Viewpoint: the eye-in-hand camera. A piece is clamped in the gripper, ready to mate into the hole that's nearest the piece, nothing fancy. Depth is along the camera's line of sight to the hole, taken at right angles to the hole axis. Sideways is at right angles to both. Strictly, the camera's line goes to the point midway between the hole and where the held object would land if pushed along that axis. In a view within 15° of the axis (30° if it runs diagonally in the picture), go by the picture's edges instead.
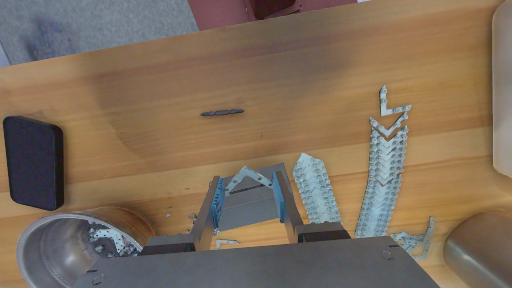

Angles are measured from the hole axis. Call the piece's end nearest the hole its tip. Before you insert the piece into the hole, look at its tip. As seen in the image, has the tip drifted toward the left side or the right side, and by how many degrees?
The left side, 10 degrees

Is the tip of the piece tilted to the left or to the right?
The tip is tilted to the left.

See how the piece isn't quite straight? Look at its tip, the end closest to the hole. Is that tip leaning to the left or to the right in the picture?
Left

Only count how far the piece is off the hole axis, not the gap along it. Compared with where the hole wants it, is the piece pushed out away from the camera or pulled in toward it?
Pulled in
